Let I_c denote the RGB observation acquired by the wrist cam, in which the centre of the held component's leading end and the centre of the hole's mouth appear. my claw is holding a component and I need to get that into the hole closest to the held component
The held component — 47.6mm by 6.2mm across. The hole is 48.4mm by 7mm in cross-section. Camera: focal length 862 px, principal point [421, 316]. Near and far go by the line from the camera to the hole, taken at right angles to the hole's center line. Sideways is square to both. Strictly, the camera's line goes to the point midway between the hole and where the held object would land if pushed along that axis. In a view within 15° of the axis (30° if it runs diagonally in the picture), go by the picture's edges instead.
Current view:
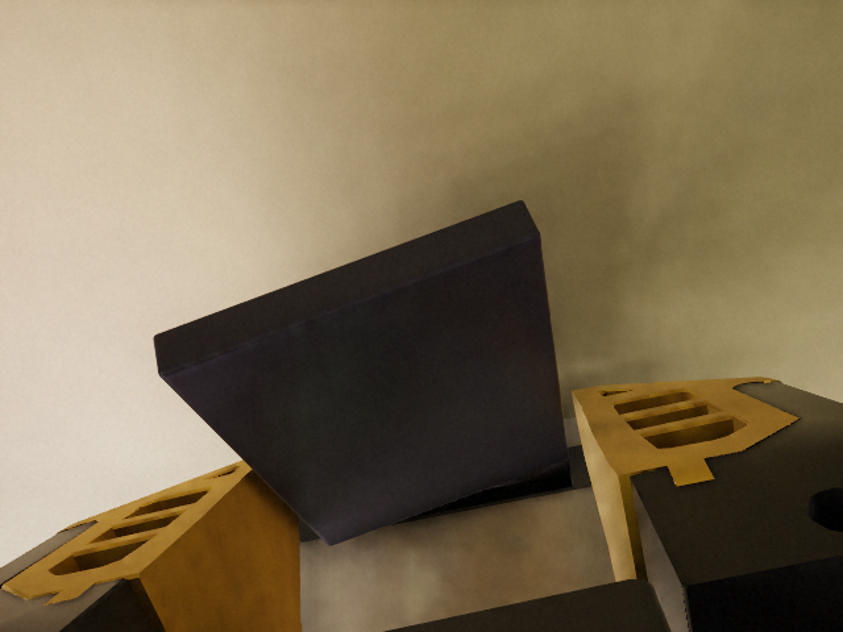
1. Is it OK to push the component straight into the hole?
No. Roll the component 10° clockwise, as seen from its rear end. Then push it straight in.

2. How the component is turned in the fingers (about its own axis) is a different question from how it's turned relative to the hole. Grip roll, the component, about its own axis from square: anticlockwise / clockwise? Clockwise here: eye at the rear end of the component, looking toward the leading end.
anticlockwise
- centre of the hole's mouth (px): [444, 493]
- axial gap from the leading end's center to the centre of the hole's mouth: 2.9 mm
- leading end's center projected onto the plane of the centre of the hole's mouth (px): [447, 494]
